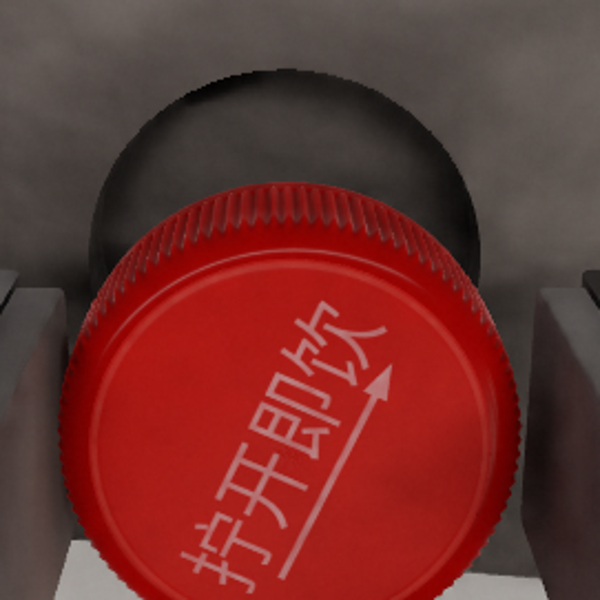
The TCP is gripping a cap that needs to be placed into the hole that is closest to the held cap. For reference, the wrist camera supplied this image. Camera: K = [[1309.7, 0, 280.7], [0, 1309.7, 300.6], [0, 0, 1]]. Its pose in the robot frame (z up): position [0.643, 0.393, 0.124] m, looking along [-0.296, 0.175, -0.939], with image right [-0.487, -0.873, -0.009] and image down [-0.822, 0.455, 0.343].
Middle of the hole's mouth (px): [284, 265]
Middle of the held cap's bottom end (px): [287, 385]
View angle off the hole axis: 19°
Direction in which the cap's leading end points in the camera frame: [-0.01, -0.28, 0.96]
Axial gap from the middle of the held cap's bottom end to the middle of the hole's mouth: 14.6 mm
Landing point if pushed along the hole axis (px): [288, 313]

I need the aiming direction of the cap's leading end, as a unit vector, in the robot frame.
[-0.05, 0.05, -1.00]

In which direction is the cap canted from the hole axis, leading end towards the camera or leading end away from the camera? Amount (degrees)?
Away, 4°

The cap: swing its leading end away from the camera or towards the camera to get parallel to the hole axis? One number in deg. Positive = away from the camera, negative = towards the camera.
-4

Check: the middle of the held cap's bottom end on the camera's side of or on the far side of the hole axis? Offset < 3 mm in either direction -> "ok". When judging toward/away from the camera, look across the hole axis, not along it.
Far side

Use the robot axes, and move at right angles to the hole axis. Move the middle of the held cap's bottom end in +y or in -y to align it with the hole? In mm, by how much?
-y, 1.7 mm

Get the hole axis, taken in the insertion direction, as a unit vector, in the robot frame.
[0.00, 0.00, -1.00]
